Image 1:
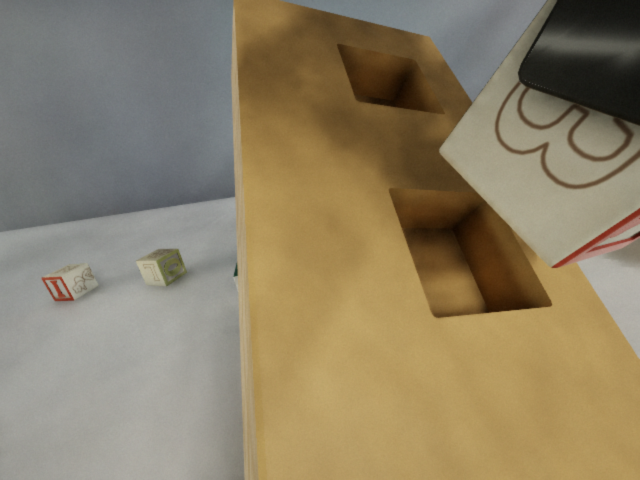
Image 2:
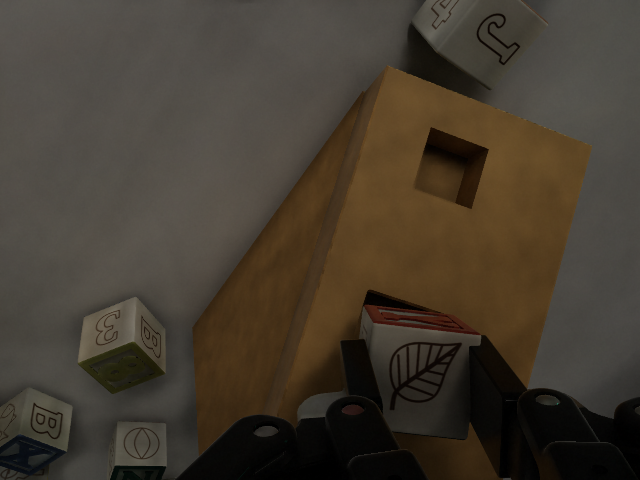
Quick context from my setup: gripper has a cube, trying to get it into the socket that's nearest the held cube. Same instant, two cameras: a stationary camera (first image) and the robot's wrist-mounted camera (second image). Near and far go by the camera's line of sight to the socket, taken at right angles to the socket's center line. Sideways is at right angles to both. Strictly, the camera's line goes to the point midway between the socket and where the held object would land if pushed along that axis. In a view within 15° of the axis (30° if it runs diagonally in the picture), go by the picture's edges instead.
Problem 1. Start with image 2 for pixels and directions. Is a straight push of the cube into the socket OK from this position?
Not yet. Swing the cube's rear end 9° toward the top of the picture and 6° to the far side, pivoting on its leading end. Roll it 12° clockwise, as seen from its rear end. Move the cube 1 mm toward the top of the picture and 3 mm to the far side. Then slide it straight in.
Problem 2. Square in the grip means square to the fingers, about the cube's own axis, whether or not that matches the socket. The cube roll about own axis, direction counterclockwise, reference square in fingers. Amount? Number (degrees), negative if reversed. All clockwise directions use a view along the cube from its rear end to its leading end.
-9
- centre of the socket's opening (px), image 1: (467, 244)
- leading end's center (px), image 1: (526, 200)
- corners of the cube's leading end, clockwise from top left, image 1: (434, 150), (512, 158), (618, 250), (550, 272)
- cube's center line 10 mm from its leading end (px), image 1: (571, 160)
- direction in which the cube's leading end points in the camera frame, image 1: [-0.35, 0.64, 0.69]
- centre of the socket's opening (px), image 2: (397, 348)
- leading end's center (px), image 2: (403, 355)
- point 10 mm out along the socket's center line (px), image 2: (407, 351)
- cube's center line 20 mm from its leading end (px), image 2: (414, 371)
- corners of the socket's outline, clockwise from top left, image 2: (367, 288), (454, 316), (427, 407), (339, 381)
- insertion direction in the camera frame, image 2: [-0.18, 0.06, 0.98]
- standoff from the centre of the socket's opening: 15 mm
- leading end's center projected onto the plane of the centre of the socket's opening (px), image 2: (389, 349)
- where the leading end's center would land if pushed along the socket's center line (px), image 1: (474, 240)
